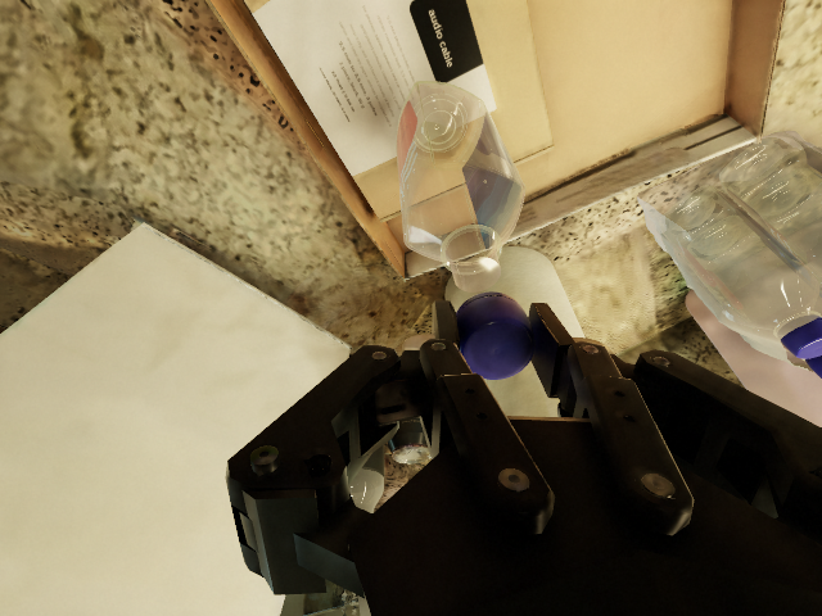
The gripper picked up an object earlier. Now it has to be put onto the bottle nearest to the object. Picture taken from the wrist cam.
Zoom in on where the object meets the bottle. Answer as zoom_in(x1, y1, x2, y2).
zoom_in(380, 200, 580, 400)
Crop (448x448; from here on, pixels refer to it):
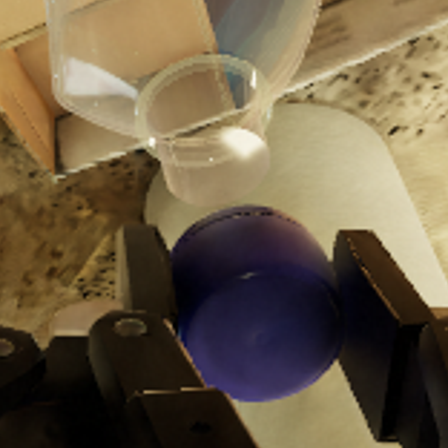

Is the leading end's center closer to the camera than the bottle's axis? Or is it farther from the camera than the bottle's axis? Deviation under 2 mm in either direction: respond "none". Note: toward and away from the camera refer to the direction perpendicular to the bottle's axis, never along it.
Closer

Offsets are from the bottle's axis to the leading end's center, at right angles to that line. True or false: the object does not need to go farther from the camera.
False

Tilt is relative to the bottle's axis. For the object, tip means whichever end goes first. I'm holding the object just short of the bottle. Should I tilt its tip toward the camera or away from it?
Toward the camera.

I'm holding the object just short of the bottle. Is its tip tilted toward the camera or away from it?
Away from the camera.
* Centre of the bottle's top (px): (217, 168)
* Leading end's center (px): (242, 273)
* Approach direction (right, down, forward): [-0.06, -0.73, 0.68]
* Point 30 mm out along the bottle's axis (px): (244, 273)
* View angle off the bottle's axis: 44°
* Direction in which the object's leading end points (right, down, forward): [0.01, -0.48, 0.88]
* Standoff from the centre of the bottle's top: 32.8 mm
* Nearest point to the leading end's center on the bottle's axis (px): (247, 284)
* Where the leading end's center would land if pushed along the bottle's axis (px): (212, 157)
